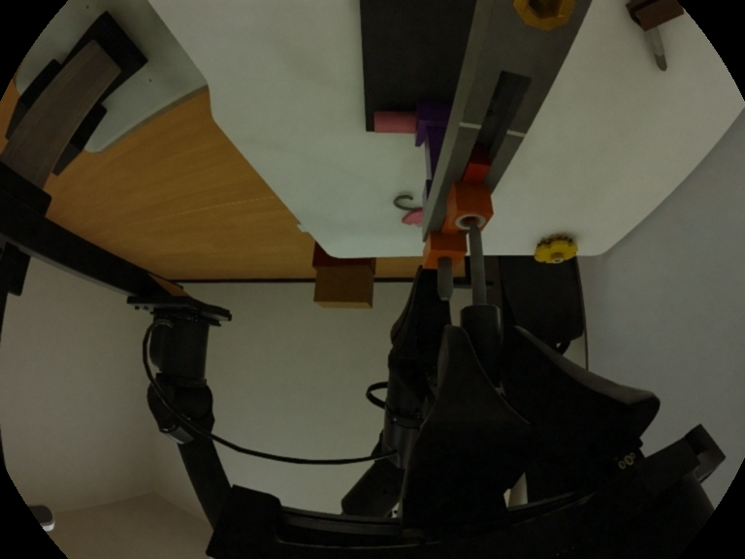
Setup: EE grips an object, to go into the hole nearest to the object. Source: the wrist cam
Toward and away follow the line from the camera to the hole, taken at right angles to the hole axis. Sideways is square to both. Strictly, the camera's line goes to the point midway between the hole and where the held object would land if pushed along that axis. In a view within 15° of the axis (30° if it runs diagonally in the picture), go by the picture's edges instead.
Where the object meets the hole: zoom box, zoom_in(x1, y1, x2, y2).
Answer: zoom_in(430, 180, 530, 280)
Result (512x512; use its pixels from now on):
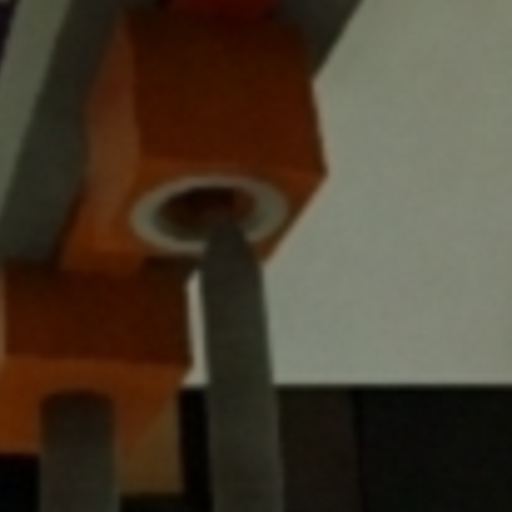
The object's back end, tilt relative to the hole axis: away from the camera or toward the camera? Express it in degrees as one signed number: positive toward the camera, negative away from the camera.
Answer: -1
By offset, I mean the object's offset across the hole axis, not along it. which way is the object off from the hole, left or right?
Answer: right
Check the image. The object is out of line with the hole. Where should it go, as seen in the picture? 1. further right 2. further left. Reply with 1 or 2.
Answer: 2
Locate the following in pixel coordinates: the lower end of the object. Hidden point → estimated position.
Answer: (225, 220)
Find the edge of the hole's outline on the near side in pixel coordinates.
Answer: (205, 188)
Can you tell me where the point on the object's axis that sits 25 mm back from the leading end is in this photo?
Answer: (246, 478)
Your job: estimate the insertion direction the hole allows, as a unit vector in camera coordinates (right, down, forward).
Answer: [0.05, -0.95, 0.30]
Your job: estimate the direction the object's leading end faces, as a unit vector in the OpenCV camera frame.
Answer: [0.05, -0.96, 0.29]
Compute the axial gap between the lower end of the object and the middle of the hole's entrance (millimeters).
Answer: 2.1 mm
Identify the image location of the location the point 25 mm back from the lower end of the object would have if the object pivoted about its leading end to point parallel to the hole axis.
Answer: (248, 477)
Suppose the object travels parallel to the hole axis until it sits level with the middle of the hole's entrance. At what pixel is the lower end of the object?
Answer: (222, 200)
